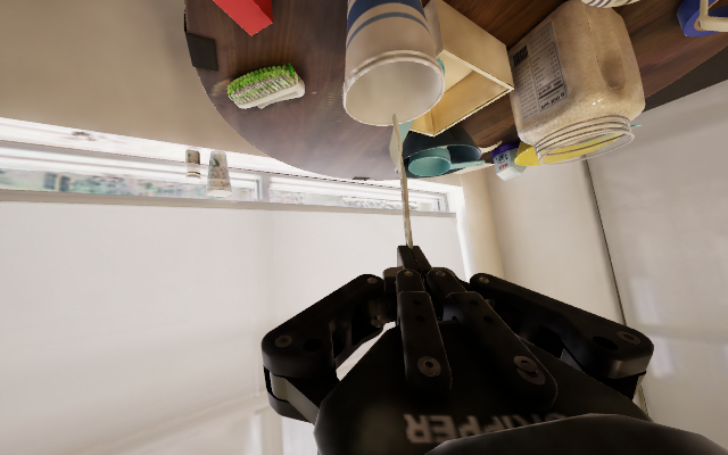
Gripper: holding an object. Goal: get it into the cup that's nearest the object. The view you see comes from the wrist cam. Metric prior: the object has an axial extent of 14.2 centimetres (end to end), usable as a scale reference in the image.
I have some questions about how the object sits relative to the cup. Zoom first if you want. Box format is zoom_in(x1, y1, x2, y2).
zoom_in(260, 0, 530, 270)
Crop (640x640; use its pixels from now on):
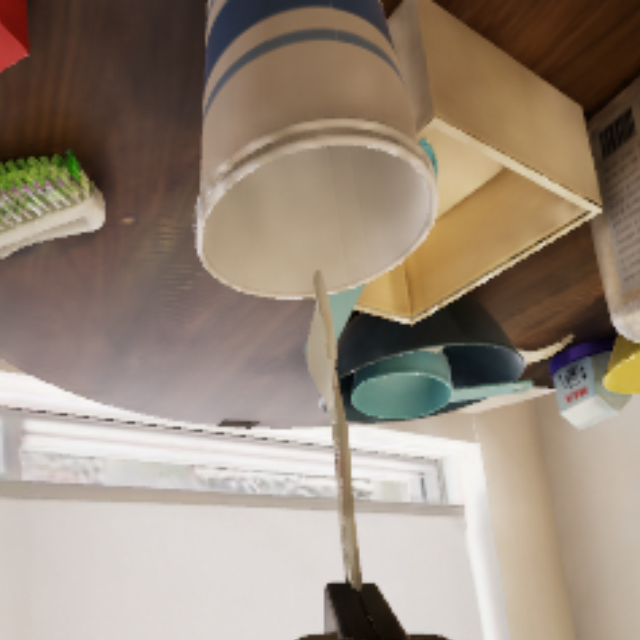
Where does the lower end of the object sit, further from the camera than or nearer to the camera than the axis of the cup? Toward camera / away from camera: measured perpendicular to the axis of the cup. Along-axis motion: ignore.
further
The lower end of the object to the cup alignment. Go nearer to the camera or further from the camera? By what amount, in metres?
nearer, 0.004 m
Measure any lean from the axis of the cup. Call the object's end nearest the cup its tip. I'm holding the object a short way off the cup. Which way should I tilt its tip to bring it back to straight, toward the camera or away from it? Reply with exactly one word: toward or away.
toward
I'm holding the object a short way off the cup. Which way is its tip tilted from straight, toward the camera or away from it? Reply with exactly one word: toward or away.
away
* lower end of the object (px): [320, 289]
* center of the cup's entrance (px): [313, 234]
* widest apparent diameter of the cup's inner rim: 233 px
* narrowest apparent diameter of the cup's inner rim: 143 px
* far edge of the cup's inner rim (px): [320, 293]
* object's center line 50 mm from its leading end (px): [333, 391]
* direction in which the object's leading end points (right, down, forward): [-0.02, -0.87, 0.49]
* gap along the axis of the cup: 0.020 m
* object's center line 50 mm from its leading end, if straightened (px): [335, 419]
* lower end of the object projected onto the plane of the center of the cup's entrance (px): [314, 240]
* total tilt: 22°
